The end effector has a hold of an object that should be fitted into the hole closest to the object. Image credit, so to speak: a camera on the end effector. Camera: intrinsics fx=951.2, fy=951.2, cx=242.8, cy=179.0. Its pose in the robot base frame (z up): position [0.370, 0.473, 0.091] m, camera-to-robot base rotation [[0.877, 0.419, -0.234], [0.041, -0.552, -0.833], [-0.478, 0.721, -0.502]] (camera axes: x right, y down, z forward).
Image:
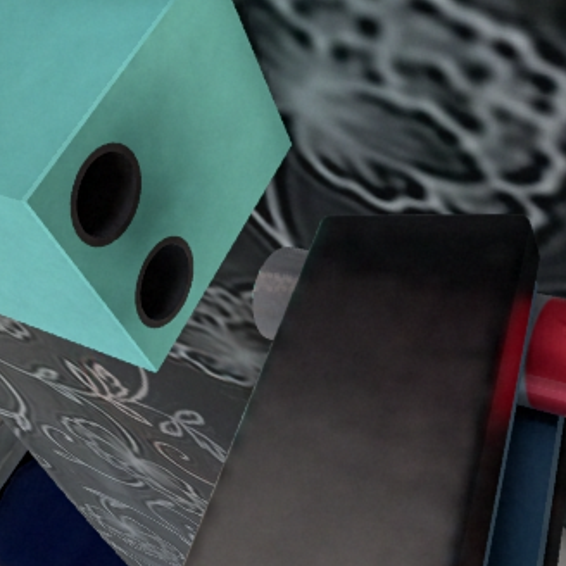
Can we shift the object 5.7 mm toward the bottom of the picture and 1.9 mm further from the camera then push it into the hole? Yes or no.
No. That move goes the wrong way. Tilt the object's rear end 3° toward the bottom of the picture and 6° further from the camera, pivoting on its leading end. Move the object 5.7 mm toward the top of the picture and 1.9 mm further from the camera. Then slide it straight in.
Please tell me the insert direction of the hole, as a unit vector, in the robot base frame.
[-0.93, -0.36, 0.00]
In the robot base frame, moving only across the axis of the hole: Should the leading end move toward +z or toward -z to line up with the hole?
-z
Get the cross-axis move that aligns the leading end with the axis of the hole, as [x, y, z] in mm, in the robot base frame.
[-0.5, 1.2, -5.8]
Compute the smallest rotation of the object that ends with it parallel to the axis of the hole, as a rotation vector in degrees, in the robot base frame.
[0, 0, -7]
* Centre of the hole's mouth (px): (107, 195)
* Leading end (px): (276, 292)
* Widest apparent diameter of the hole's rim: 88 px
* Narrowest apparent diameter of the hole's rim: 56 px
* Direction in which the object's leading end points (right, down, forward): [-0.79, -0.11, 0.61]
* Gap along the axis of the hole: 28.0 mm
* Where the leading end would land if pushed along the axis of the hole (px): (85, 235)
